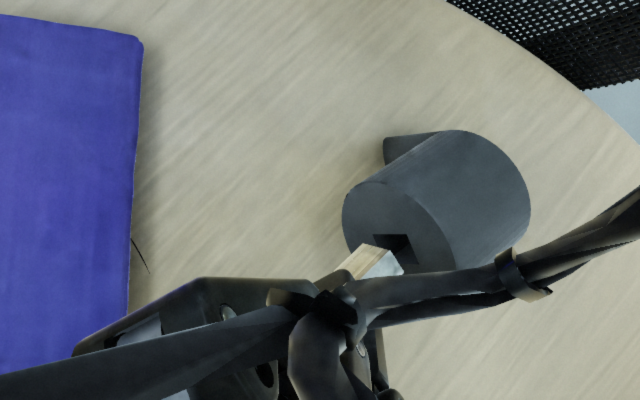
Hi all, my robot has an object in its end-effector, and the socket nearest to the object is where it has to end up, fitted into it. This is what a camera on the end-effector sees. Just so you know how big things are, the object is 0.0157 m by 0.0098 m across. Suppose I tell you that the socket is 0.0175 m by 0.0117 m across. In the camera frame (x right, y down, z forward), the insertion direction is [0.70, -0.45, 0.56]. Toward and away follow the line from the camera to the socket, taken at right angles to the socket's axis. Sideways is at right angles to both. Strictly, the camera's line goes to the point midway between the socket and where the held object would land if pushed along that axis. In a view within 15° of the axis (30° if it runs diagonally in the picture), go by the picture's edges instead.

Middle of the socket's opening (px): (395, 249)
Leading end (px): (383, 256)
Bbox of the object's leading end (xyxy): [363, 242, 405, 271]
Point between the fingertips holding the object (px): (336, 305)
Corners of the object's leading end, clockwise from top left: (363, 242), (391, 249), (405, 271), (376, 263)
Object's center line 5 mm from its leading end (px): (373, 266)
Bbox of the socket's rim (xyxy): [372, 234, 419, 264]
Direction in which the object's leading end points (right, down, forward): [0.70, -0.62, 0.36]
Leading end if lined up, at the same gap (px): (379, 261)
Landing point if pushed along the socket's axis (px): (399, 244)

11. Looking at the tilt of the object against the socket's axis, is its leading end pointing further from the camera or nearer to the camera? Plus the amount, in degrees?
Nearer, 13 deg

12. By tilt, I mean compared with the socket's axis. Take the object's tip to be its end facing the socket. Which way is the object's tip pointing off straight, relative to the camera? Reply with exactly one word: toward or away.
toward

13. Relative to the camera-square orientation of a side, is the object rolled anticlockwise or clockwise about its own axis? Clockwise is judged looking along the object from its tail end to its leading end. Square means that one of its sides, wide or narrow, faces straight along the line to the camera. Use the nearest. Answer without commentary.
Clockwise

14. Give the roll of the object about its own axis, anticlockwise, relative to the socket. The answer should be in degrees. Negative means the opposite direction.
-3

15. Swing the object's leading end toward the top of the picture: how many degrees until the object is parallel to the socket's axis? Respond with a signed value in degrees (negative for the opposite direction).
-7

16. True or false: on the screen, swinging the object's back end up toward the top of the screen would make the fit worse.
False

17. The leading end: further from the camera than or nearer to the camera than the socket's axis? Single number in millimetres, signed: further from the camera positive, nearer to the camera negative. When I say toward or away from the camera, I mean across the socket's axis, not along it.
-3.4

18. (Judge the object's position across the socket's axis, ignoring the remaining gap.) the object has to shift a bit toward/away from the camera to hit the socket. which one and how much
away, 3.4 mm
